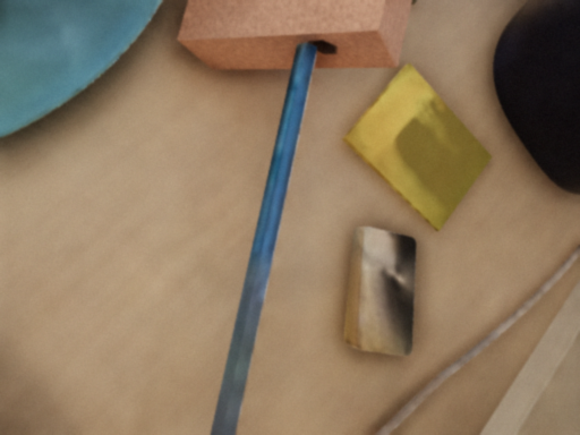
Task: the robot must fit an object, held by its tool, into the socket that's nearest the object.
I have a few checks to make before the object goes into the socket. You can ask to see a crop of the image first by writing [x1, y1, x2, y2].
[230, 20, 350, 140]
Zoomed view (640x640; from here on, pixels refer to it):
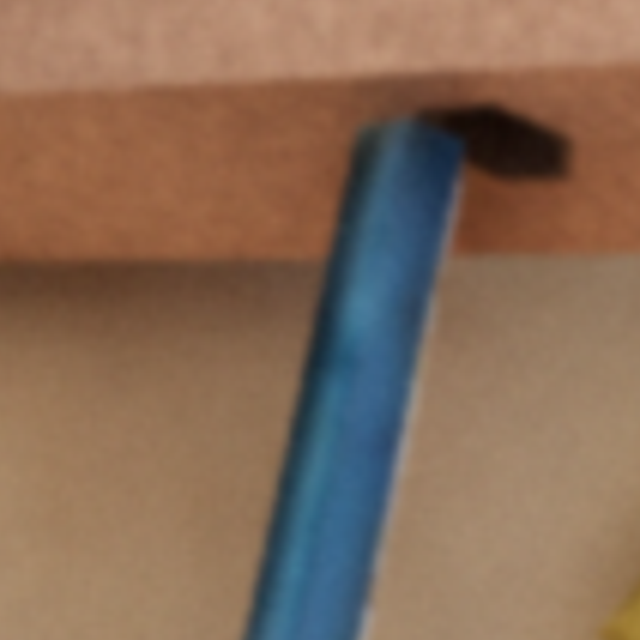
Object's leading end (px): (416, 143)
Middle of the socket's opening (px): (500, 143)
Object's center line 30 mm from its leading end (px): (321, 577)
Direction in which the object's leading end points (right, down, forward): [0.20, -0.96, 0.20]

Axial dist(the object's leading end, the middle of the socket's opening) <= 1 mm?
Yes
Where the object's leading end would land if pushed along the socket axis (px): (417, 137)

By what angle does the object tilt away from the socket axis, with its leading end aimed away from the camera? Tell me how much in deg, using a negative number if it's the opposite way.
4

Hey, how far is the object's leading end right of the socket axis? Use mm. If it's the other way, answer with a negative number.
-5.2

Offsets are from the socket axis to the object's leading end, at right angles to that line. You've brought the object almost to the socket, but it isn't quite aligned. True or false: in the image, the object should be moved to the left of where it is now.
False

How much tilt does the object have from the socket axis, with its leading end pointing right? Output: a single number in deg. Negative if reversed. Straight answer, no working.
-1

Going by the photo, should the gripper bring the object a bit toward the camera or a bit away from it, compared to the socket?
A bit toward the camera, 1.9 mm.
